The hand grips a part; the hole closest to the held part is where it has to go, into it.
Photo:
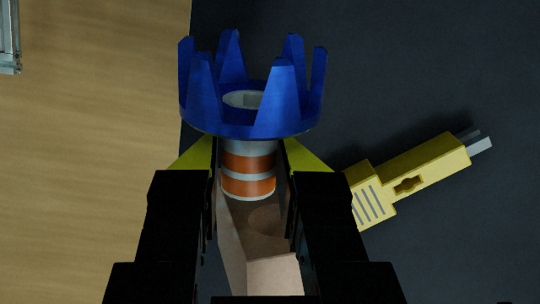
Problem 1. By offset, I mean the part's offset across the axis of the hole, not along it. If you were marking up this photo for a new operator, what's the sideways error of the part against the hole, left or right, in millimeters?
Left, 13.8 mm
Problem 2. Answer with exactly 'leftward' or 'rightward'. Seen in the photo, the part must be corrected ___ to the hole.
rightward
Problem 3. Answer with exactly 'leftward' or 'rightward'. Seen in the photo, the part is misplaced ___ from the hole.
leftward
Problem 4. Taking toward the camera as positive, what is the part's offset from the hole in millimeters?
-1.5 mm
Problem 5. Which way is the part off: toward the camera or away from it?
Away from the camera, 1.5 mm.
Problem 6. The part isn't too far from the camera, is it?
Yes, it is.
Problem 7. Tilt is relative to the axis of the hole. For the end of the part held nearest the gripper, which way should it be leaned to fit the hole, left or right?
left
